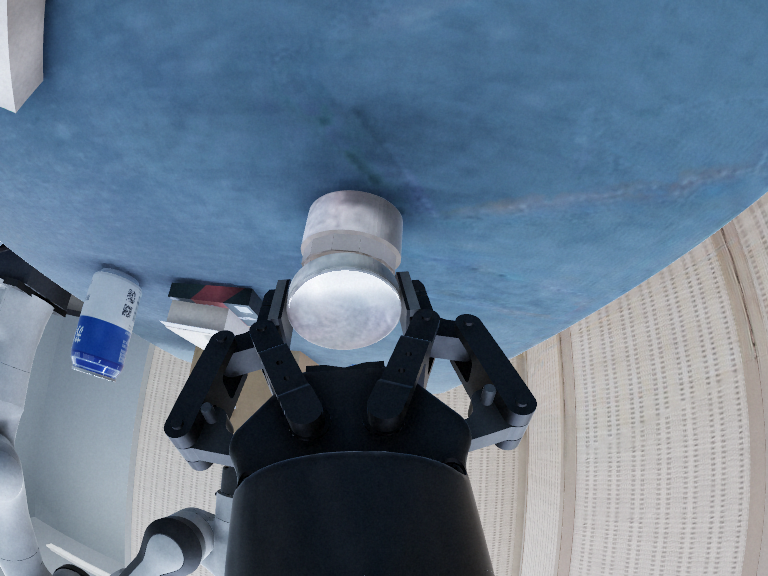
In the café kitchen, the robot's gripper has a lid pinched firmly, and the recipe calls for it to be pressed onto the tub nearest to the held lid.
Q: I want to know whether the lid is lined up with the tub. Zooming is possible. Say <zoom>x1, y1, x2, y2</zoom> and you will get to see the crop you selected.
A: <zoom>270, 190, 440, 360</zoom>
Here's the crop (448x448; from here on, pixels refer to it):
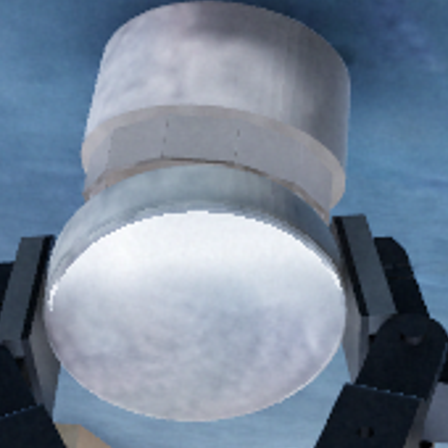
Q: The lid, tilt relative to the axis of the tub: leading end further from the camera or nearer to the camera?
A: Further
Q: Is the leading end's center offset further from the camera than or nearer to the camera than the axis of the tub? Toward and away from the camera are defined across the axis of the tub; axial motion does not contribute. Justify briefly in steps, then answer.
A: Leading end at (195, 281), tub at (206, 218)
Gap along the axis ≈ 15.2 mm
Pushed straight on, it lands at (204, 213)
Its miss has a component of 4.8 px nearer to the camera
Scale that way ≈ 2.06 px/mm
Offset = 4.8 / 2.06 = 2.3 mm
Answer: Nearer
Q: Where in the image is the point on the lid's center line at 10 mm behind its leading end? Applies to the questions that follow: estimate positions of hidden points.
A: (196, 317)
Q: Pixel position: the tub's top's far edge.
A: (200, 265)
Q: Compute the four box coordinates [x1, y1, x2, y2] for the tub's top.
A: [82, 157, 329, 267]
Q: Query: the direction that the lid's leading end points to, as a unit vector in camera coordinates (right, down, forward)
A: [-0.10, -0.66, 0.75]
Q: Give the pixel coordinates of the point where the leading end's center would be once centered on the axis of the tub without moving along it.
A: (197, 286)
